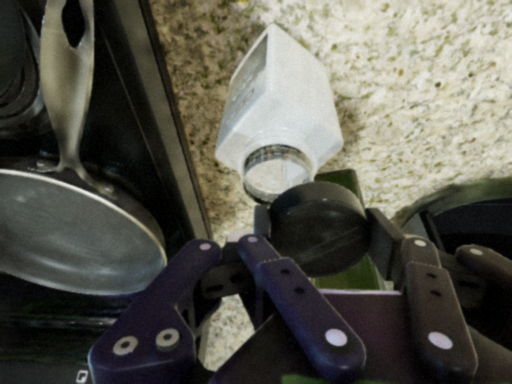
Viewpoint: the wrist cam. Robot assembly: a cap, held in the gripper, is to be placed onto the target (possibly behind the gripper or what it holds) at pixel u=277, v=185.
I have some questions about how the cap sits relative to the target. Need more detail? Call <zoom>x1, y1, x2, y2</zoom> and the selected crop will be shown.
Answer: <zoom>170, 80, 420, 330</zoom>
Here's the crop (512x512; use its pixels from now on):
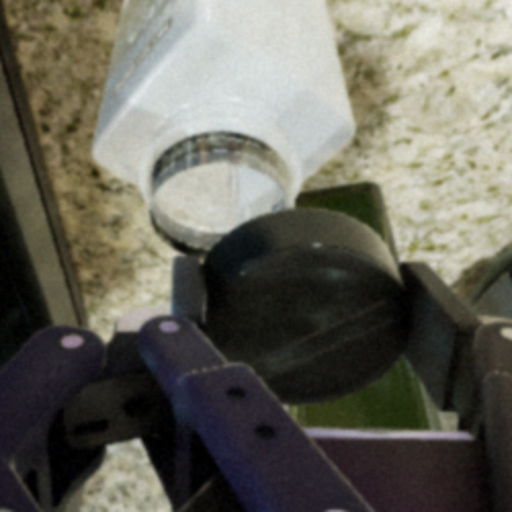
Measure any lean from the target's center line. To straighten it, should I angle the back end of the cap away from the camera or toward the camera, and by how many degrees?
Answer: Away from the camera, 11.2 degrees
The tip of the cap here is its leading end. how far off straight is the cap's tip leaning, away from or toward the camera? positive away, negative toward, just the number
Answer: +11.2°
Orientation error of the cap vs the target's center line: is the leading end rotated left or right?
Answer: Left
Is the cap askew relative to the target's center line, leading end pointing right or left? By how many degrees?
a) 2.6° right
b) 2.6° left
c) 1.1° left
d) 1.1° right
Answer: b
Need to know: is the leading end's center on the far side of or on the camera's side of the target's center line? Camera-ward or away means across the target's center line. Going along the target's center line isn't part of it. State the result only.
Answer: Camera's side
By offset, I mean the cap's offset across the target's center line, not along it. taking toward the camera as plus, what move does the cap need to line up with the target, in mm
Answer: -5.4 mm
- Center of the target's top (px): (219, 216)
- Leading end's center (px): (294, 288)
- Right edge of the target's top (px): (295, 212)
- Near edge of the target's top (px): (213, 159)
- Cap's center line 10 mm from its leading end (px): (298, 313)
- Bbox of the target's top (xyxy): [144, 159, 294, 264]
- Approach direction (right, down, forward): [0.05, -0.73, 0.68]
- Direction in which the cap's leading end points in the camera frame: [0.03, -0.58, 0.81]
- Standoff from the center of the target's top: 34.5 mm
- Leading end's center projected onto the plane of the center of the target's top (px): (285, 201)
